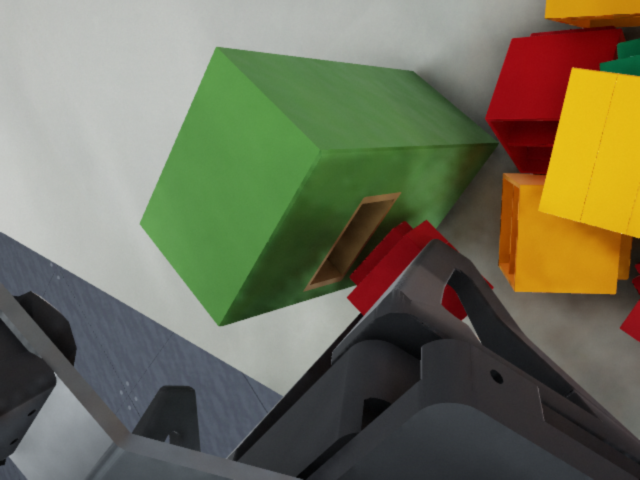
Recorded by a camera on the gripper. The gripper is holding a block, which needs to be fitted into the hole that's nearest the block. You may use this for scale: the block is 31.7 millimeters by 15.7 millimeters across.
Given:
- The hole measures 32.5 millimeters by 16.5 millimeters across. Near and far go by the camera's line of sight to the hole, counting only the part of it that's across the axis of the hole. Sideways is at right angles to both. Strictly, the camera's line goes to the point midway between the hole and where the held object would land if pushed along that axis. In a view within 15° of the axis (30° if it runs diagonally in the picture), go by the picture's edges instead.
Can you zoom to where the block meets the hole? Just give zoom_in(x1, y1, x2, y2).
zoom_in(230, 90, 460, 320)
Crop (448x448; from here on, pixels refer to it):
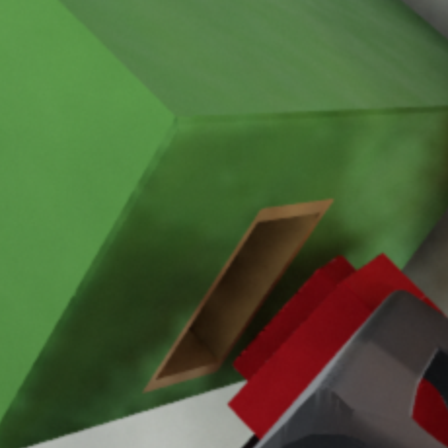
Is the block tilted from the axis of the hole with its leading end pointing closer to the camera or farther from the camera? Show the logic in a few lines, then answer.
If it were straight, the block would be seen about 70° from end-on
It's seen about 84° from end-on
Its tail end leans 84 - 70 = 14° farther from the camera, so its leading end points closer to the camera
=> closer
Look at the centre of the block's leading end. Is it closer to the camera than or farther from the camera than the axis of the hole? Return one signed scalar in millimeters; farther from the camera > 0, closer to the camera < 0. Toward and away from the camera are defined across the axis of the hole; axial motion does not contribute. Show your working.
Leading end at (284, 309), hole at (237, 297)
Gap along the axis ≈ 2.9 mm
Pushed straight in, it lands at (272, 297)
Its miss has a component of 24.9 px farther from the camera
Scale that way ≈ 2.29 px/mm
Offset = 24.9 / 2.29 = 10.9 mm
=> +10.9
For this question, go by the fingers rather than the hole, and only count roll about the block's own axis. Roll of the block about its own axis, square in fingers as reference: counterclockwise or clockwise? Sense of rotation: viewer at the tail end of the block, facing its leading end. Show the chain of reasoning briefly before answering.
Across its leading end, its midline runs from (241, 356) to (330, 259)
Square in the fingers, that would run from (239, 357) to (332, 258)
So it's rolled about 4° counterclockwise
=> counterclockwise
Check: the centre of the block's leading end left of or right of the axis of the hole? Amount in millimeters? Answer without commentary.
right, 4.0 mm
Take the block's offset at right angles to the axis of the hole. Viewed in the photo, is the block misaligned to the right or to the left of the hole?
Right
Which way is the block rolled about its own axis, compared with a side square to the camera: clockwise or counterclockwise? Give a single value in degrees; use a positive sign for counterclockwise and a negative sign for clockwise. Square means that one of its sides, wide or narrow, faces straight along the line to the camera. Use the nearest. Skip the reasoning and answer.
+33
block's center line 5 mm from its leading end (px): (306, 332)
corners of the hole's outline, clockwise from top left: (257, 221), (320, 212), (219, 361), (155, 380)
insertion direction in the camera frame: [-0.62, -0.67, 0.40]
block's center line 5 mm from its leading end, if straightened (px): (305, 330)
